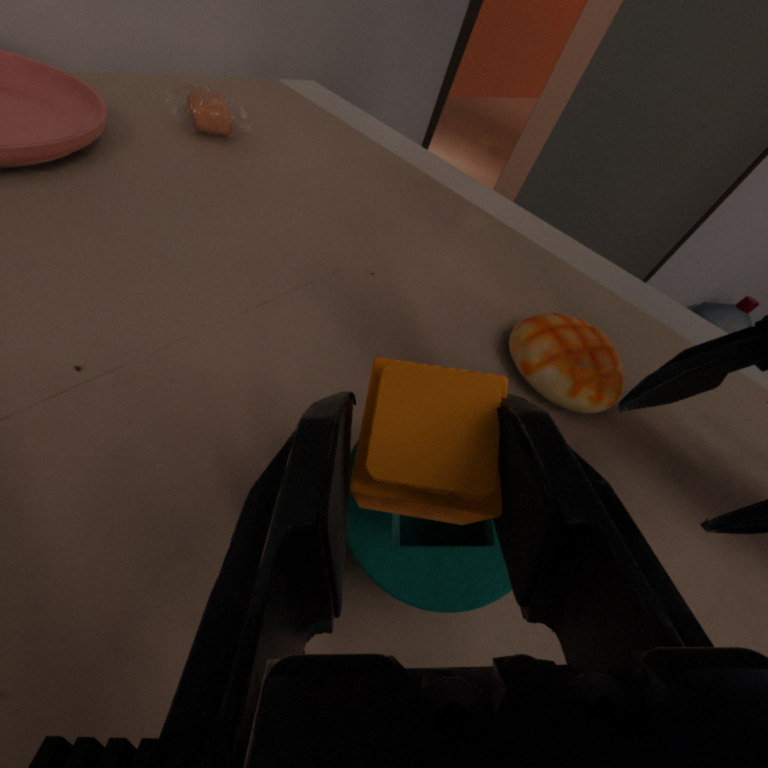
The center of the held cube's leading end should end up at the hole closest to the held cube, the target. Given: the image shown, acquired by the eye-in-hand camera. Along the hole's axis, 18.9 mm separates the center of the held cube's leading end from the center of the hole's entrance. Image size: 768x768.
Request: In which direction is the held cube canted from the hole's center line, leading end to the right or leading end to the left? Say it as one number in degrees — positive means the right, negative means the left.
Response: -9
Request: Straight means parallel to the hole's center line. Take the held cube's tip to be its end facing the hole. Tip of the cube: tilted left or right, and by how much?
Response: Left by 9°
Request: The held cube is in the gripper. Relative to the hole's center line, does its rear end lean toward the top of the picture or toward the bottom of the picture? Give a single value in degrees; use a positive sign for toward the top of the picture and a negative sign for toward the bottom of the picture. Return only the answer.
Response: -1
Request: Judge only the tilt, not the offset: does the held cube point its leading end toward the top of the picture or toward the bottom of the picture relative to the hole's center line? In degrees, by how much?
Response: 1° up
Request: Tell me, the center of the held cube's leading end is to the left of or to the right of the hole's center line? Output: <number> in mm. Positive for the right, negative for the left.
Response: -6.2
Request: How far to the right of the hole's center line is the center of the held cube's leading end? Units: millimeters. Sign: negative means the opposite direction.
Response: -6.2
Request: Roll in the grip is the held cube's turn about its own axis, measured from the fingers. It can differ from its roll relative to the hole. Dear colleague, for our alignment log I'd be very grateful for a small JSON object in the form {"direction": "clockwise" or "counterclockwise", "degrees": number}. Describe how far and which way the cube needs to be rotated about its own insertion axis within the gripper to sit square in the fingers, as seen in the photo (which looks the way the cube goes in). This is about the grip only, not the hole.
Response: {"direction": "counterclockwise", "degrees": 9}
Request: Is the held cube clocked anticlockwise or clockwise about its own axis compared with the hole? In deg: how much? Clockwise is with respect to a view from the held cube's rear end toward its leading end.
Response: 9° clockwise
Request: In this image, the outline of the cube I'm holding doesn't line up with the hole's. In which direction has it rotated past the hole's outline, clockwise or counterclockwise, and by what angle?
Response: Clockwise, 9°.
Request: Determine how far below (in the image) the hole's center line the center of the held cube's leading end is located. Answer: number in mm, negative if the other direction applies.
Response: -7.0
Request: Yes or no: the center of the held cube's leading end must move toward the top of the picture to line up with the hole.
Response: No
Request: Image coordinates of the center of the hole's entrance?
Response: (439, 494)
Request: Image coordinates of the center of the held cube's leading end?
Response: (417, 463)
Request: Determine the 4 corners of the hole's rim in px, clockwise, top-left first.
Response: (391, 448), (484, 445), (494, 546), (392, 546)
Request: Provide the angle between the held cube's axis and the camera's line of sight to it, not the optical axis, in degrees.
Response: 12
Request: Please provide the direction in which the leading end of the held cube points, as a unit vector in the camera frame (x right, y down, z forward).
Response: [-0.01, 0.38, 0.93]
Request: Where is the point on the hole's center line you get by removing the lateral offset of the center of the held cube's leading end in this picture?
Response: (439, 485)
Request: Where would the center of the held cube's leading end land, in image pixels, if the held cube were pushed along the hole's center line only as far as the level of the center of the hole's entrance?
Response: (421, 474)
